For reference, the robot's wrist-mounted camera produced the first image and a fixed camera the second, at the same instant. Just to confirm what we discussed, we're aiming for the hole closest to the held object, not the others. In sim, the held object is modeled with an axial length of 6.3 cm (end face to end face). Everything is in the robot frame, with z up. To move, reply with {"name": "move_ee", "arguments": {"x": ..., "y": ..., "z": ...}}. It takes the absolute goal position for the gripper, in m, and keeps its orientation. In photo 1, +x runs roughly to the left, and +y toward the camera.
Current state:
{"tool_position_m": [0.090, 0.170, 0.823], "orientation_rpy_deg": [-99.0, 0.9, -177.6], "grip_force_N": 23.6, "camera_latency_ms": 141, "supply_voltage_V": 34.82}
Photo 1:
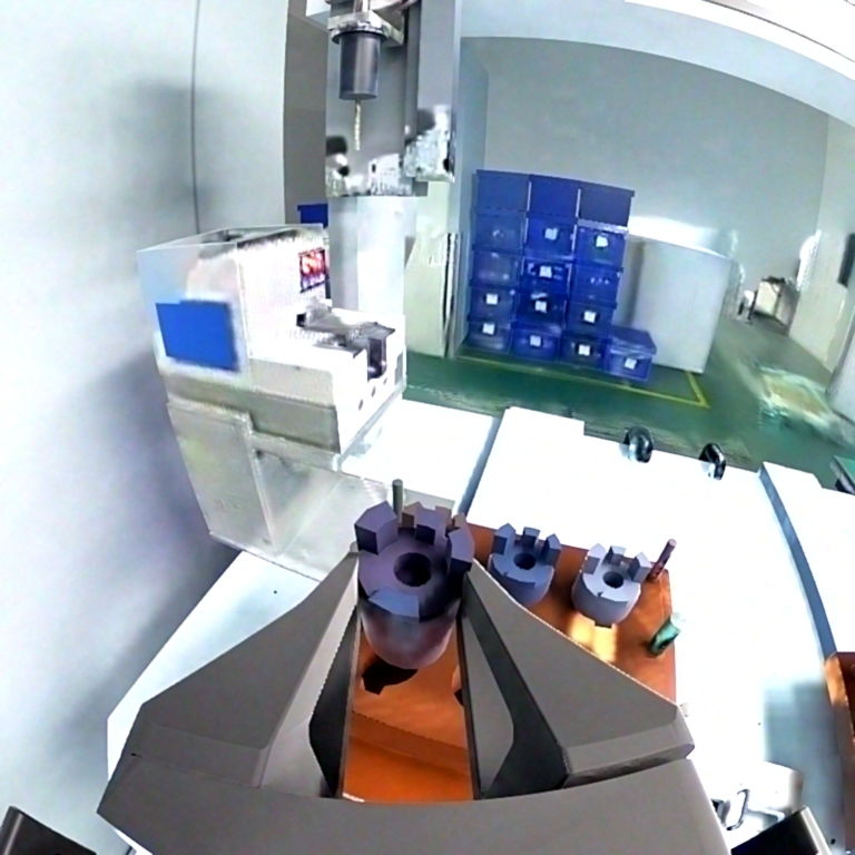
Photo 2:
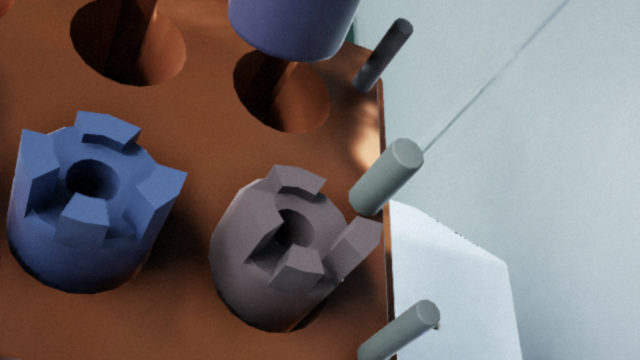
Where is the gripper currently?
[0.090, 0.170, 0.823]
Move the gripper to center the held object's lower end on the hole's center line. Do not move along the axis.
{"name": "move_ee", "arguments": {"x": 0.099, "y": 0.170, "z": 0.823}}
